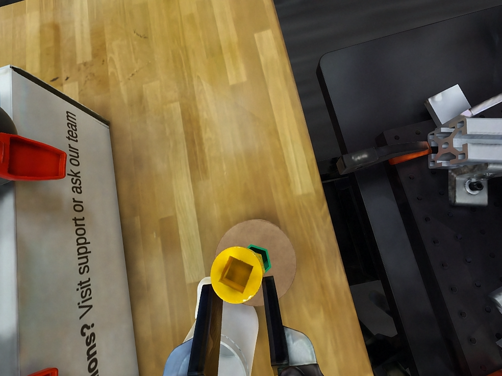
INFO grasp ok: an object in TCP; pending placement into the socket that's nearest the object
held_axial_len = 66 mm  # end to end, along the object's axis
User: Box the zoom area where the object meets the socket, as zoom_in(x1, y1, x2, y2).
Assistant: zoom_in(200, 210, 320, 330)
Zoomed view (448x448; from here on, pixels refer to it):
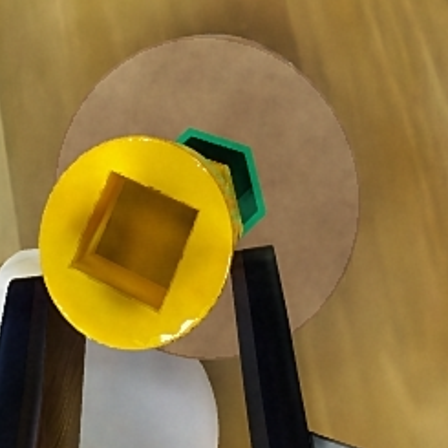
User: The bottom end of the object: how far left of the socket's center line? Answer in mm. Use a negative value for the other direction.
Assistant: 3
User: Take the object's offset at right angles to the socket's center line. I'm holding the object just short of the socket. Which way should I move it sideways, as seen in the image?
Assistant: Right.
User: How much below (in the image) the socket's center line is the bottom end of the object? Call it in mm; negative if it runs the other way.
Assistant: -2
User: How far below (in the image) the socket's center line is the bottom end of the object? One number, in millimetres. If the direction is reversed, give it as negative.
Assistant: -2
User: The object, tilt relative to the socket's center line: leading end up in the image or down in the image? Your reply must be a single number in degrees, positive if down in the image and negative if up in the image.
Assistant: 10
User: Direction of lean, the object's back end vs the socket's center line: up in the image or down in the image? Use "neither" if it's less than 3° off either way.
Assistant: Up
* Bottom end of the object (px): (184, 210)
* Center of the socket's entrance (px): (204, 192)
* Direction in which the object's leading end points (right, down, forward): [0.10, 0.33, 0.94]
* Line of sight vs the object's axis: 7°
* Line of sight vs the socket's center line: 13°
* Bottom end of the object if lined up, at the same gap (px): (196, 218)
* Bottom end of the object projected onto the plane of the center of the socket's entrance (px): (193, 185)
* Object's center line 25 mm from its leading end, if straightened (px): (172, 242)
